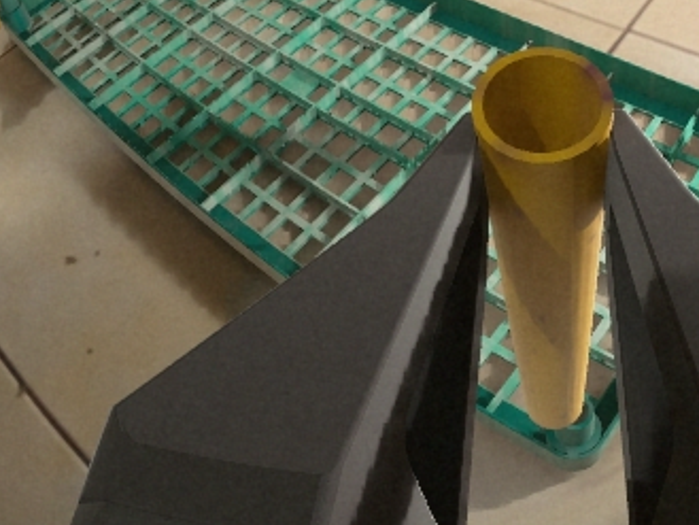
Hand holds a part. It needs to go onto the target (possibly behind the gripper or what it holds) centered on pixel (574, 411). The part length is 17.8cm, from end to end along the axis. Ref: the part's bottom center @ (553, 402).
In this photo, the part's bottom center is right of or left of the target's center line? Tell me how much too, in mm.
7.3 mm left
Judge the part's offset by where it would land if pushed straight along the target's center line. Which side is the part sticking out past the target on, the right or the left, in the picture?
left
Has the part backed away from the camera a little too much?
No
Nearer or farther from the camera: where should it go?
farther
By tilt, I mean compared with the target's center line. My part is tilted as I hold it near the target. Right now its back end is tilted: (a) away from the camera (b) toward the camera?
b
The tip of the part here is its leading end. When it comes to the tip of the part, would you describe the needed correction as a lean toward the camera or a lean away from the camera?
Toward
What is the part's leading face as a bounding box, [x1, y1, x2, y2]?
[525, 376, 582, 429]
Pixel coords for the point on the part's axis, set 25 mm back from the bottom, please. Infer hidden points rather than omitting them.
(553, 385)
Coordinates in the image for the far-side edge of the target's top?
(573, 393)
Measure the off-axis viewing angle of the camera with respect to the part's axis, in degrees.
13
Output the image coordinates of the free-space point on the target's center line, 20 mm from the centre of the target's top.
(574, 393)
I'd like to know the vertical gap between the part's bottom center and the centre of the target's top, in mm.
38.5
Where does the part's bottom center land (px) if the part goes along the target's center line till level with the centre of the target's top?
(555, 437)
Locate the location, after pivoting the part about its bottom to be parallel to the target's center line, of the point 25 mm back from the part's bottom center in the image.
(552, 374)
